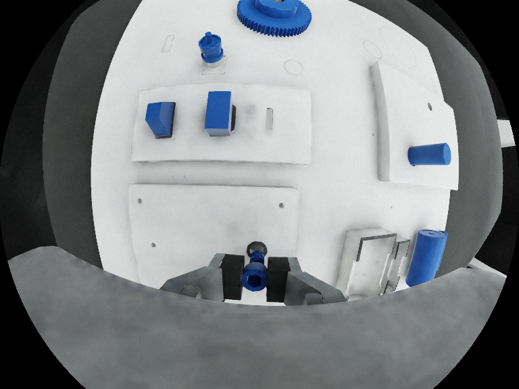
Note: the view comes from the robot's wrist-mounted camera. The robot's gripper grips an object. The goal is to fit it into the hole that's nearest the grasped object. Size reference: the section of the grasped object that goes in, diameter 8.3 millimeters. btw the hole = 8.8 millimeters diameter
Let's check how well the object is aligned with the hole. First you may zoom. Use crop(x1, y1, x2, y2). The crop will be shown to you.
crop(200, 200, 300, 300)
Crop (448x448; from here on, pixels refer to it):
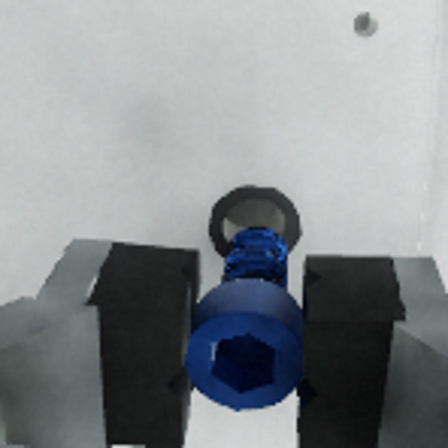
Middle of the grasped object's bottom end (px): (257, 251)
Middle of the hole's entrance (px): (254, 227)
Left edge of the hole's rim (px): (223, 233)
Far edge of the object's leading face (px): (262, 278)
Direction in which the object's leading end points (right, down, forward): [0.04, -0.08, 1.00]
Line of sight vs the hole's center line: 24°
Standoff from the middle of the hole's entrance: 3.3 mm
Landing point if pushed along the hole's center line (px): (255, 241)
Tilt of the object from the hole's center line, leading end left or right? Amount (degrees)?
Right, 8°
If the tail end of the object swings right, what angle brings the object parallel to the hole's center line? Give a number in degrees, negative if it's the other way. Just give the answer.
8
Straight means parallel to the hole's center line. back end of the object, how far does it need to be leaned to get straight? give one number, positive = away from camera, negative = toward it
+3°
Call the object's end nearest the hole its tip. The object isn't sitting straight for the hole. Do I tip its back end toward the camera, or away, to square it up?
Away
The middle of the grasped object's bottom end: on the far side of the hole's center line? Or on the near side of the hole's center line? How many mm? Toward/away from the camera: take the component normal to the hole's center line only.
Far side, 2.2 mm
